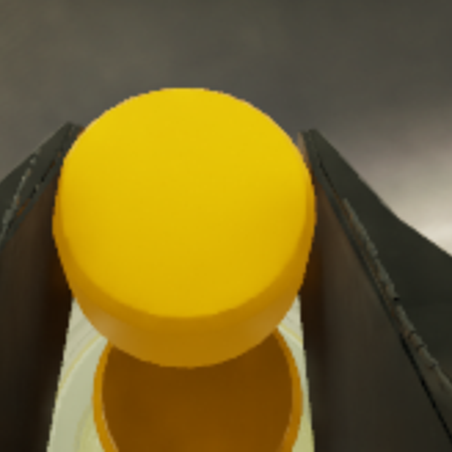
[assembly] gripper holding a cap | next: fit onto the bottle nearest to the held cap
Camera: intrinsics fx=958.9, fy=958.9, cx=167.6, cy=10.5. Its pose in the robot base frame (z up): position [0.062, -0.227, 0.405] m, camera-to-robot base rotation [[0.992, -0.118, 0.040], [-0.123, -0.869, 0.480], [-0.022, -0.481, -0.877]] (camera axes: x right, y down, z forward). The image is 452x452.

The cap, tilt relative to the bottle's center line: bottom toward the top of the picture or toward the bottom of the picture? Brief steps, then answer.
Bottom at (184, 244)
10 mm back along its center line: (183, 214)
If it were straight, that would be at (184, 223)
The difference has a component of 8.7 px toward the top of the picture
At about 7.72 px/mm, that's 8.7 / 7.72 = 1.1 mm
Its upper end leans asin(1.1 / 10) = 6° that way, so its bottom points toward the bottom of the picture
Answer: down

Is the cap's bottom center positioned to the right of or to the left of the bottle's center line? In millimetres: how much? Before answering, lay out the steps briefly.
Bottom at (184, 244), bottle at (197, 388)
Gap along the axis ≈ 14.3 mm
Pushed straight on, it lands at (185, 269)
Its miss has a component of 10.5 px to the left
Scale that way ≈ 6.91 px/mm
Offset = 10.5 / 6.91 = 1.5 mm
Answer: 1.5 mm left

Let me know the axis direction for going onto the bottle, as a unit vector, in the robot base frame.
[0.00, 0.00, -1.00]

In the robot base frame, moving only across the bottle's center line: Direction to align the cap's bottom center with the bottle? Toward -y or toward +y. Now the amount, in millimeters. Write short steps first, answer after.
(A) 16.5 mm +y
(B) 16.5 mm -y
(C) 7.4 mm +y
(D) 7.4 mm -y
Move to the right ≈ 1.5 mm, along [0.99, -0.12, 0.00]
Move toward the bottom of the picture ≈ 16.5 mm, along [-0.12, -0.99, 0.00]
y: 1.5 × -0.12 + 16.5 × -0.99 = -16.5 mm
Answer: B

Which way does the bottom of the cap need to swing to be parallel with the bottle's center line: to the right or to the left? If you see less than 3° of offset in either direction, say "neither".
neither

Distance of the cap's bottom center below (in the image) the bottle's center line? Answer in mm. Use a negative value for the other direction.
-16.5

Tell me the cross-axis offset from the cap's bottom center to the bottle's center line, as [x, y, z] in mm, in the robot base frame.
[-0.5, -16.6, 0.0]

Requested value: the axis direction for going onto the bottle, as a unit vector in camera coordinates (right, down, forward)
[0.02, 0.48, 0.88]

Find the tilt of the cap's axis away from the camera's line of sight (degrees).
22

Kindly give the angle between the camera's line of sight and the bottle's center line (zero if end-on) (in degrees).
7

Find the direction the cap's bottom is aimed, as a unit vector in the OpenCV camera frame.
[0.03, 0.58, 0.82]
